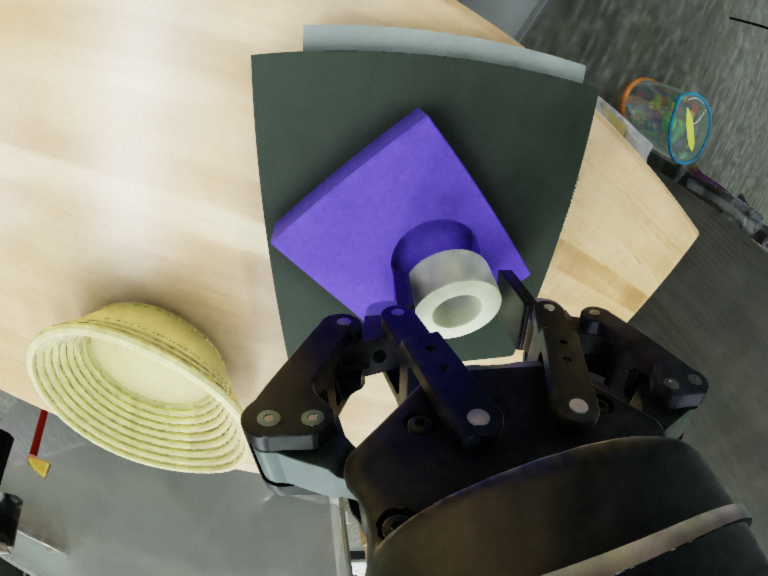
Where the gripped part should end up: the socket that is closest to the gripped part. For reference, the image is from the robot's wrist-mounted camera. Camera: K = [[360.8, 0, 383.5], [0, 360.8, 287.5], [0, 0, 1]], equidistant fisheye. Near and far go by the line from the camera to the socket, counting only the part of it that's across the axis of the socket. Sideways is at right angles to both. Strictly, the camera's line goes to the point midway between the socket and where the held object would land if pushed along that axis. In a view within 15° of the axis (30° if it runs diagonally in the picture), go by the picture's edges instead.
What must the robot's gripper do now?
Tilt the gripped part's rear end 4° to the right and 9° nearer to the camera, pivoting on its leading end. Shift the gripped part 8.2 mm nearer to the camera. Then guide it straight in.
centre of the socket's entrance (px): (436, 260)
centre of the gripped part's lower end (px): (447, 281)
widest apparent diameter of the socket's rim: 92 px
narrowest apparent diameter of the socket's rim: 74 px
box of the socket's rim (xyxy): [391, 219, 480, 296]
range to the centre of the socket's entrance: 18.0 cm
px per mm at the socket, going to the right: 2.0
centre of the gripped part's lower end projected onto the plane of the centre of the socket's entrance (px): (443, 271)
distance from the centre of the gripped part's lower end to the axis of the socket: 8.3 mm
